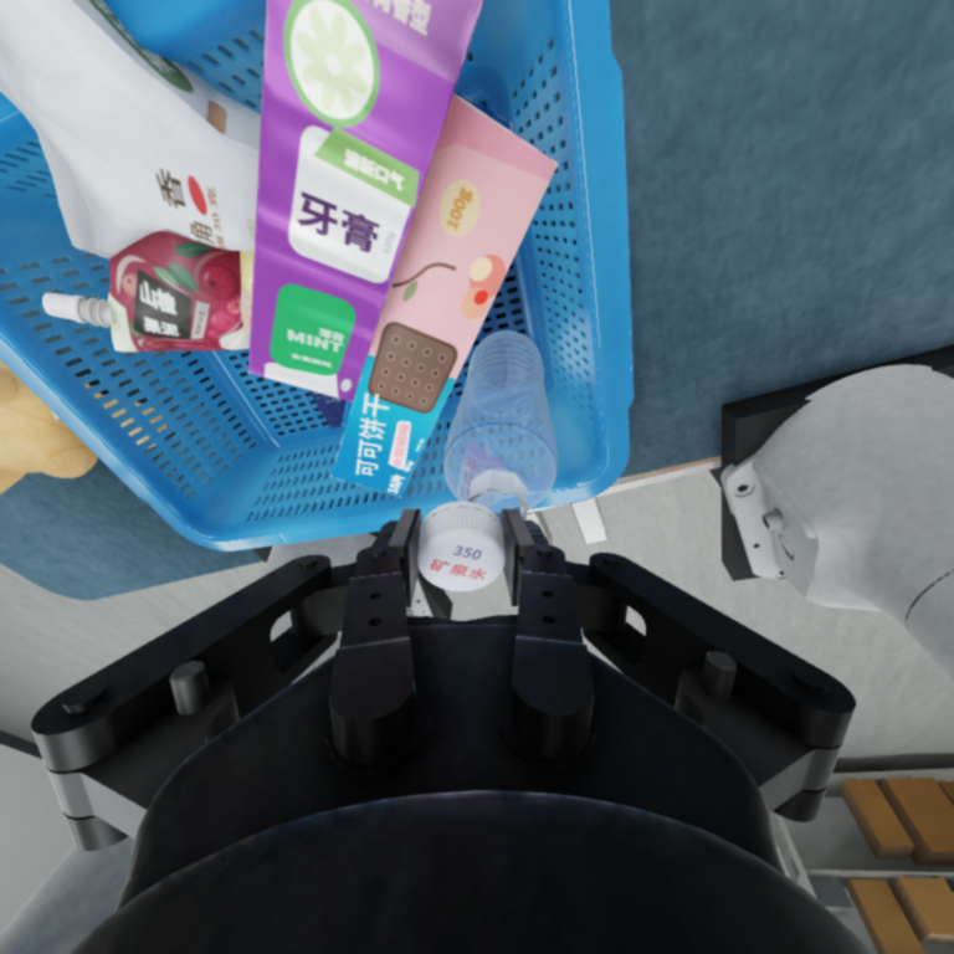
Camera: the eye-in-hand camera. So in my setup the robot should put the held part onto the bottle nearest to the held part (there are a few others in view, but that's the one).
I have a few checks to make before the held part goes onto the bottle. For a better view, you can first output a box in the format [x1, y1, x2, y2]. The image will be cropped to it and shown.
[400, 390, 620, 610]
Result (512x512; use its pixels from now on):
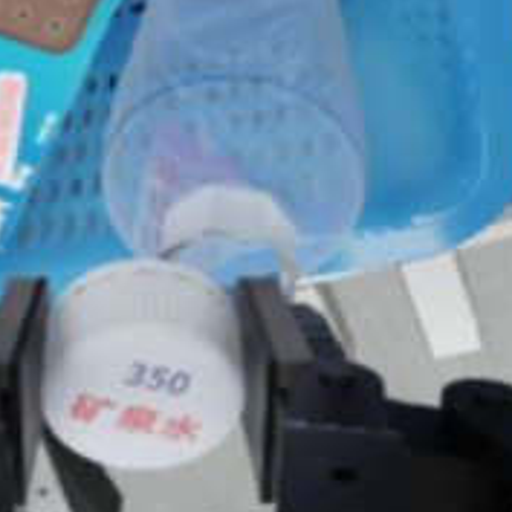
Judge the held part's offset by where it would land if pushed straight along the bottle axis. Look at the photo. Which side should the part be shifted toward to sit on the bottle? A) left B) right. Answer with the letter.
B
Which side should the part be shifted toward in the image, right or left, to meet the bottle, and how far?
Right, 14 mm
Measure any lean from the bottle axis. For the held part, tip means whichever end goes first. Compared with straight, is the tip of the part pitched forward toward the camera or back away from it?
The tip is pitched back away from the camera.
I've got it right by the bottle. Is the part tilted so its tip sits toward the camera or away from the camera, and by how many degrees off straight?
Tip away from the camera, 2°
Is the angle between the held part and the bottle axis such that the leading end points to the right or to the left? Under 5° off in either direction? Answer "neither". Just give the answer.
left
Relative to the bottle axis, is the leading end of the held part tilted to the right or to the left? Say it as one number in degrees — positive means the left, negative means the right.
7
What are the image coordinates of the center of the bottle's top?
[225, 286]
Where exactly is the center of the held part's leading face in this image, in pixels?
[143, 332]
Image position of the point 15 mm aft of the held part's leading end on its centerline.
[144, 397]
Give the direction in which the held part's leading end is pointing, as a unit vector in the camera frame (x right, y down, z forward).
[-0.04, -0.57, 0.82]
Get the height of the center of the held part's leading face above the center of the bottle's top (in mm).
13 mm
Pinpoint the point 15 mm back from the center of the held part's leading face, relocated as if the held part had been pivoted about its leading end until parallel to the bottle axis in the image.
[132, 399]
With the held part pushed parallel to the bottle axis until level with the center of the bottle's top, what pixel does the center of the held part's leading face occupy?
[151, 281]
